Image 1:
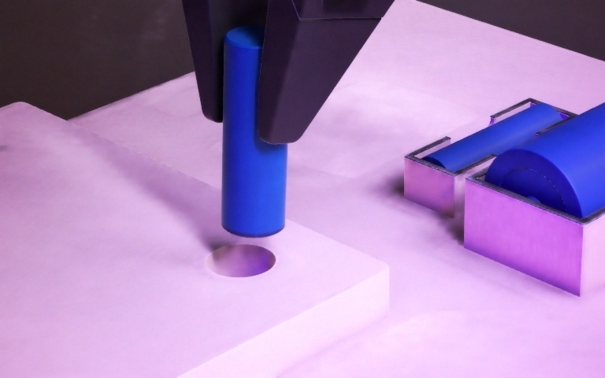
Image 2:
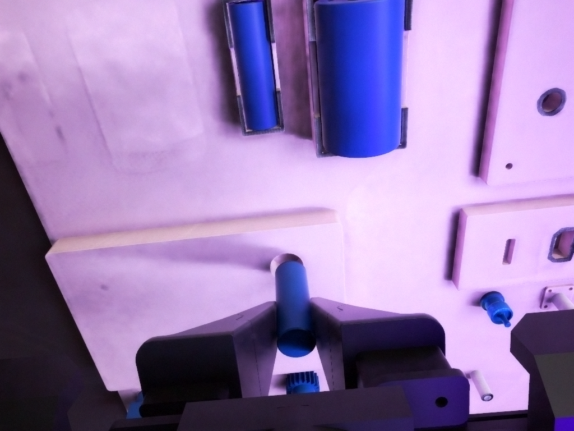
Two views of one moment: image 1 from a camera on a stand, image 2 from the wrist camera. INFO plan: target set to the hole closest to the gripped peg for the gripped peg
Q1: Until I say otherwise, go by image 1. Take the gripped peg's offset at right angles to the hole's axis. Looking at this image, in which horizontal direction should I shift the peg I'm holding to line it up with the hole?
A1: To the left.
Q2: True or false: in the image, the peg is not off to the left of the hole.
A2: True
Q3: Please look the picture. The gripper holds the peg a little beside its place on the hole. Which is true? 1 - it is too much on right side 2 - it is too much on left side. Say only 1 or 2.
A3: 1
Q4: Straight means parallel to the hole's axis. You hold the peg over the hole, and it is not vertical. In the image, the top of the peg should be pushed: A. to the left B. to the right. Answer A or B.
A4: A
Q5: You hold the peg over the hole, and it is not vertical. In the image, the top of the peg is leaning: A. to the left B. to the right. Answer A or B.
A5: B
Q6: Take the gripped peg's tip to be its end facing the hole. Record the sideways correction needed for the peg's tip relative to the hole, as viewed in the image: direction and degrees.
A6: Right, 3.0°
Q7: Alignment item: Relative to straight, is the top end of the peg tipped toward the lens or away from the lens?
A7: The top end is tipped 2.4° away from the lens.
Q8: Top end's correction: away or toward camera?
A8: toward
